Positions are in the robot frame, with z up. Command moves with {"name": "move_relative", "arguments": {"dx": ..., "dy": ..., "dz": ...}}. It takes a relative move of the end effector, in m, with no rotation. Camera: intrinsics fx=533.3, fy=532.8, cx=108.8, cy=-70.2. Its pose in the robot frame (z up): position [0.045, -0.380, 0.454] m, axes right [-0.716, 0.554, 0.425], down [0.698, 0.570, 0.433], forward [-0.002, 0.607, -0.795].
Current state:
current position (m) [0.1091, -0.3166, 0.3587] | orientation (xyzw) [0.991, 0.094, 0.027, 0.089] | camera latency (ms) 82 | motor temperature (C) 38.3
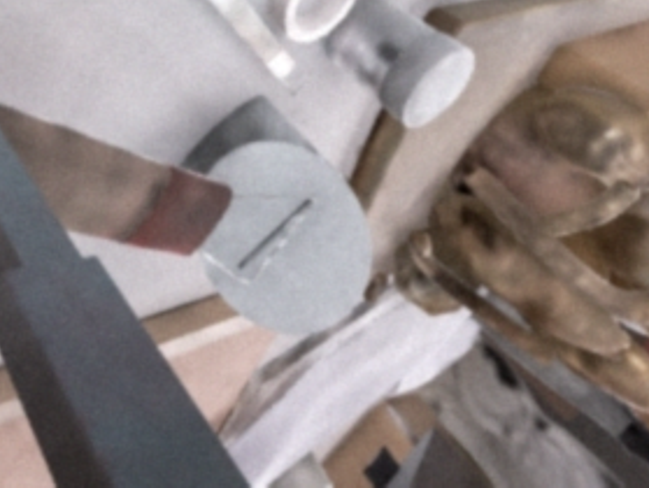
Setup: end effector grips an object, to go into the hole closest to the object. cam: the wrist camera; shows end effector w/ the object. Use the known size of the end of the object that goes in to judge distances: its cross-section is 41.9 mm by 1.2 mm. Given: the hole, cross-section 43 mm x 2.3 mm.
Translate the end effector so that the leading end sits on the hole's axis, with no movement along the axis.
{"name": "move_relative", "arguments": {"dx": 0.0022, "dy": -0.0010, "dz": -0.0024}}
